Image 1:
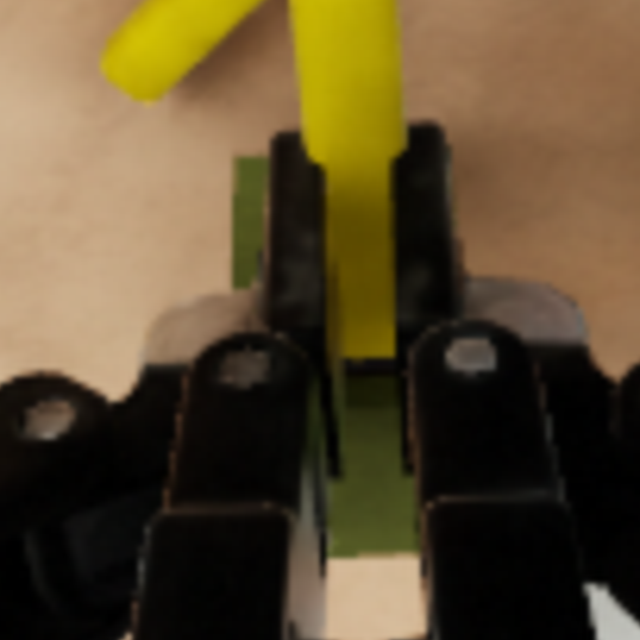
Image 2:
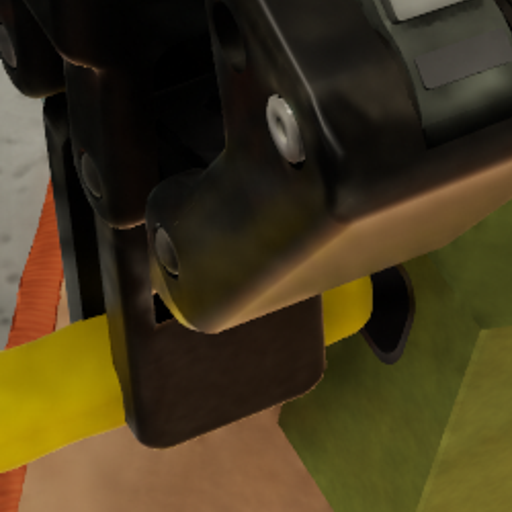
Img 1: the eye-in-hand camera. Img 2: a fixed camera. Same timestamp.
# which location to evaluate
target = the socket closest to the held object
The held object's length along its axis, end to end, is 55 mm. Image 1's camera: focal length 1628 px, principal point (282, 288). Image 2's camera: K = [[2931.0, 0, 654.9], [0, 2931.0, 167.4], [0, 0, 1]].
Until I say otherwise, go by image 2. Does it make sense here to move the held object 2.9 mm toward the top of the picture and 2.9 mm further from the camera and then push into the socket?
No. That move goes the wrong way. Swing the held object's tail end 13° toward the top of the picture and 11° nearer to the camera, pivoting on its leading end. Shift the held object 2.9 mm toward the bottom of the picture and 2.9 mm further from the camera. Then push it straight in.
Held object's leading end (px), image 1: (373, 344)
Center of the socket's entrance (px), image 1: (373, 332)
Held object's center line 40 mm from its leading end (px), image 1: (350, 74)
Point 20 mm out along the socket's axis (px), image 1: (366, 243)
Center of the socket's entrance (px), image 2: (379, 296)
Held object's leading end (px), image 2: (360, 273)
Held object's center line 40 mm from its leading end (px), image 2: (27, 400)
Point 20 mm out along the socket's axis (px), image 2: (223, 318)
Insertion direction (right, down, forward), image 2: [0.81, -0.10, 0.58]
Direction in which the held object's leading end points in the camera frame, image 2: [0.85, -0.33, 0.41]
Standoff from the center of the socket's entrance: 3.7 mm
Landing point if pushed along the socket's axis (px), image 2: (388, 269)
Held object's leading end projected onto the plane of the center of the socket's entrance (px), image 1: (374, 359)
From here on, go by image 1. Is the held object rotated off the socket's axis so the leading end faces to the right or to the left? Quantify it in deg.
0°
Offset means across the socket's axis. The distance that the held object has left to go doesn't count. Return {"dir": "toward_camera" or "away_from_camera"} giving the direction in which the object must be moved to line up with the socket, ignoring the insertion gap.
{"dir": "away_from_camera"}
